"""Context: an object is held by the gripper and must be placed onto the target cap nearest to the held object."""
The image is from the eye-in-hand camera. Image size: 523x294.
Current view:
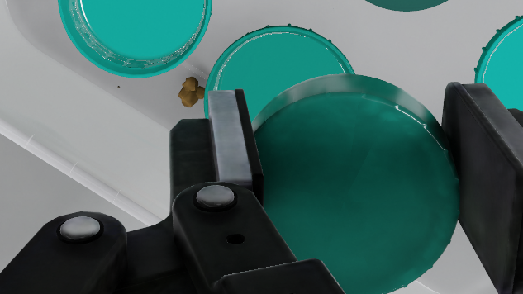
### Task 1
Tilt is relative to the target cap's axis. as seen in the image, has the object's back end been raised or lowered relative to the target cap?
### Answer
it's been lowered.

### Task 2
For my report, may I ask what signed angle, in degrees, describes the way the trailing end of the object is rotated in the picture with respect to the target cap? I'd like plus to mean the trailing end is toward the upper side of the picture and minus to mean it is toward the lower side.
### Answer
-5°

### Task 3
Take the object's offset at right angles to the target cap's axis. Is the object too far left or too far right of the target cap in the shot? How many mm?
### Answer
Right, 16 mm
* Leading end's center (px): (344, 178)
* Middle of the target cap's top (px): (280, 104)
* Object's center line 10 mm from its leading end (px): (344, 199)
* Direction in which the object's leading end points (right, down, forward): [0.16, -0.27, 0.95]
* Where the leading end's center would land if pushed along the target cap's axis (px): (344, 107)
